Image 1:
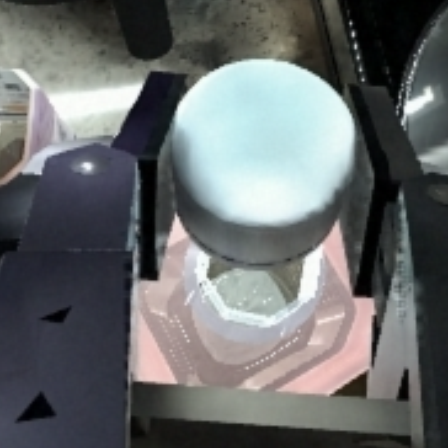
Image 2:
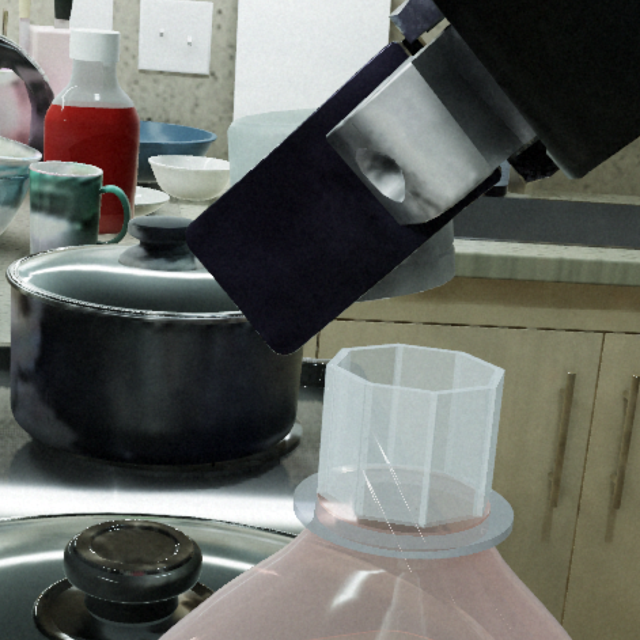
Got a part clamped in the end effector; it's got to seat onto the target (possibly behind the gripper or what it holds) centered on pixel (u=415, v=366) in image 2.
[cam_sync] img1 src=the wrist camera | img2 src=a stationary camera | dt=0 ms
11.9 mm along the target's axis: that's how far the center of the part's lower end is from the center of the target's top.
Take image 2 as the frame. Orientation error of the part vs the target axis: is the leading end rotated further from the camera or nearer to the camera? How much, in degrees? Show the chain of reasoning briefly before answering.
If it were straight, the part would be seen about 78° from end-on
It's seen about 78° from end-on
Its upper end leans 78 - 78 = 0°
Answer: 0 degrees

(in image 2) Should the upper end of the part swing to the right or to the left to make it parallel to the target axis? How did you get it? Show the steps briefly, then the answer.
Leading end at [345, 281]
10 mm back along its center line: [342, 211]
If it were straight, that would be at [351, 211]
The difference has a component of 9.2 px to the left
At about 7.11 px/mm, that's 9.2 / 7.11 = 1.3 mm
Its upper end leans asin(1.3 / 10) = 7° that way, so its leading end points to the right
Answer: Right

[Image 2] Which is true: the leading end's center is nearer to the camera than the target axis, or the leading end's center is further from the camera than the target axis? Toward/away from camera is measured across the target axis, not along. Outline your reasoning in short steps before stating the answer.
Leading end at [345, 281], target at [415, 366]
Gap along the axis ≈ 11.9 mm
Pushed straight on, it lands at [338, 360]
Its miss has a component of 2.1 px nearer to the camera
Scale that way ≈ 1.85 px/mm
Offset = 2.1 / 1.85 = 1.1 mm
Answer: Nearer

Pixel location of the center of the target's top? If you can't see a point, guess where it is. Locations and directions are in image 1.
[260, 257]

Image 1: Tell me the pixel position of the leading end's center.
[258, 190]

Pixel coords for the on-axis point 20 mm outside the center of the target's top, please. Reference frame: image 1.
[265, 243]

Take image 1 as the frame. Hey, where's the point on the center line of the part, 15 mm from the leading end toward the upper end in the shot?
[262, 158]

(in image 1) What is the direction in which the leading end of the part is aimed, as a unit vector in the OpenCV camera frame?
[-0.02, 0.42, 0.91]

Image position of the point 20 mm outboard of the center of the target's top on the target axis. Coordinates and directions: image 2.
[430, 230]

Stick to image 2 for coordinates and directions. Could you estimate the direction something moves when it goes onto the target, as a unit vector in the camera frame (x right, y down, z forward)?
[-0.09, 0.95, 0.31]

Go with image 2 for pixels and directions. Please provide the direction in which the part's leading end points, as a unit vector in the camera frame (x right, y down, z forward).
[0.04, 0.95, 0.31]

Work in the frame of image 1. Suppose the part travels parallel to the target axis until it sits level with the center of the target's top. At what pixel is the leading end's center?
[255, 203]

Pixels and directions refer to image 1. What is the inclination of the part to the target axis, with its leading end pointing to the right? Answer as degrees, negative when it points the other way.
0
